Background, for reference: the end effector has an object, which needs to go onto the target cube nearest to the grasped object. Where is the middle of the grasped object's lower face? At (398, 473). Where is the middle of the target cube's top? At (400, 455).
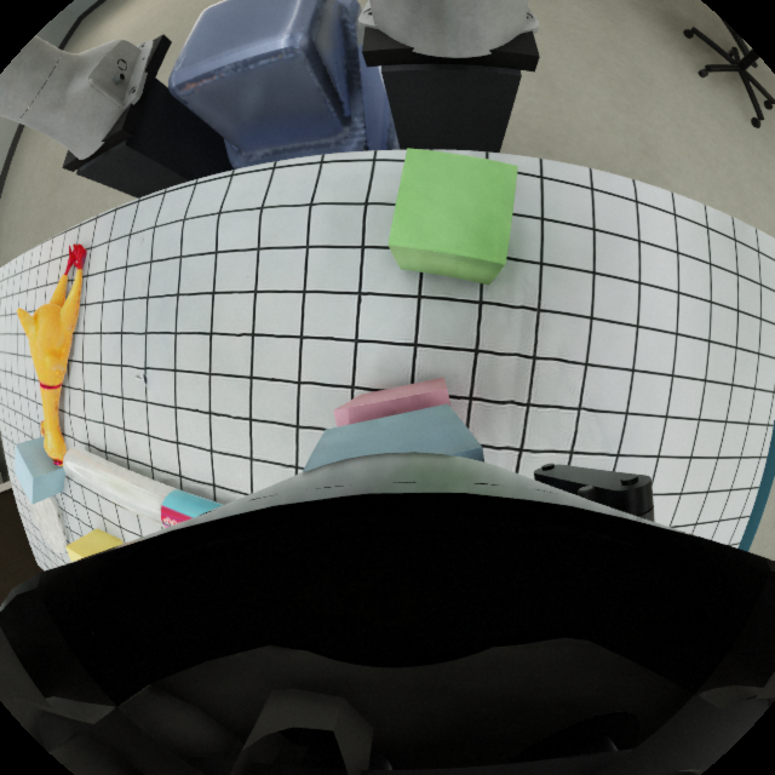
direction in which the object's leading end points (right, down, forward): [-0.01, -0.18, 0.98]
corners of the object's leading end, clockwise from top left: (324, 428), (447, 402), (464, 511), (354, 533)
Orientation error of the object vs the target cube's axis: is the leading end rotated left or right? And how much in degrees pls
left, 9°
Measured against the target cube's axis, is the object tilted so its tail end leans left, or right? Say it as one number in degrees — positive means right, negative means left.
9
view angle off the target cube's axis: 19°
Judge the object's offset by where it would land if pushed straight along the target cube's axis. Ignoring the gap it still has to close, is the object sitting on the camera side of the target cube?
No
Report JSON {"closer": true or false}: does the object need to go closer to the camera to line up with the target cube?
{"closer": true}
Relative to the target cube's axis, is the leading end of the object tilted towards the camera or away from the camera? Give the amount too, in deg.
0°
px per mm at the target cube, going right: 1.6
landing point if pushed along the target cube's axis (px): (400, 466)
